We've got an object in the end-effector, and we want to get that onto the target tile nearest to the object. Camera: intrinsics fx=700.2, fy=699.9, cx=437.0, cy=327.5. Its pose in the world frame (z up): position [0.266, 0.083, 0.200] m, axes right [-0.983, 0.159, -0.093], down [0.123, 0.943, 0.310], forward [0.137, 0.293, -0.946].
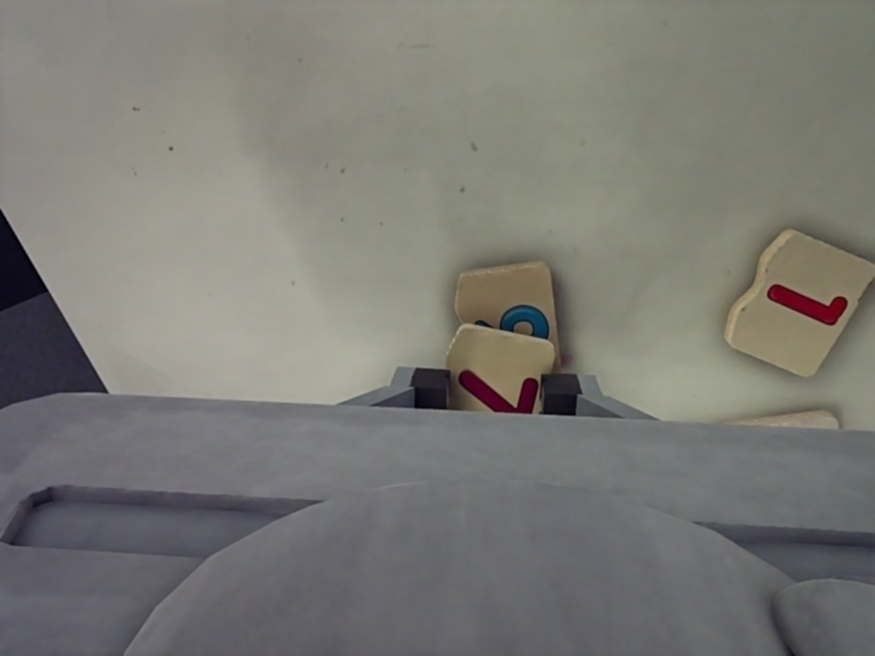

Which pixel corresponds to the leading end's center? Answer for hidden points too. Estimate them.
(490, 392)
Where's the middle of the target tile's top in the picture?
(507, 329)
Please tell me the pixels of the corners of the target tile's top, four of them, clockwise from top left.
(450, 276), (549, 263), (563, 381), (468, 392)
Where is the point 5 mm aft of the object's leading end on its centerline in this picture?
(490, 397)
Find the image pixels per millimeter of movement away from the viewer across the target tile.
3.3
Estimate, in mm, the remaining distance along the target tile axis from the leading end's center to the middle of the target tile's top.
15 mm
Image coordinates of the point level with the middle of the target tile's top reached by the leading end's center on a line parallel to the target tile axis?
(491, 372)
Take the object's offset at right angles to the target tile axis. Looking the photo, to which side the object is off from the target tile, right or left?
Left
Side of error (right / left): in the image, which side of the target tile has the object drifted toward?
Left
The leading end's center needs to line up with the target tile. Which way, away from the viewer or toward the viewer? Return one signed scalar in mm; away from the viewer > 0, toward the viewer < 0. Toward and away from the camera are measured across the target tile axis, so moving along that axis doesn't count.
-13
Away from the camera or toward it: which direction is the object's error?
Away from the camera.
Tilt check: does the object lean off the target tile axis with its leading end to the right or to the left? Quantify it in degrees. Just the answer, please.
left, 1°
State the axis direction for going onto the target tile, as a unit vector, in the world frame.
[0.00, 0.00, -1.00]
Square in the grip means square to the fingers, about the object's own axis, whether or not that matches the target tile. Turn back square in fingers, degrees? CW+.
-10°
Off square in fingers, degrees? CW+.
+10°
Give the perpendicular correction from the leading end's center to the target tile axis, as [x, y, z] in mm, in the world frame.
[-6.3, -12.6, 0.0]
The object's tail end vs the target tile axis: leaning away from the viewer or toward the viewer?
toward
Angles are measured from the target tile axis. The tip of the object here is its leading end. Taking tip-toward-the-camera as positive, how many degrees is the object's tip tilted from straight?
-6 degrees
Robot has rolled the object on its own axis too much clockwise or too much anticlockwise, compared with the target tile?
clockwise
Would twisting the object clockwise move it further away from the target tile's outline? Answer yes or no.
Yes
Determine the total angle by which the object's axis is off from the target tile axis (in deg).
6°
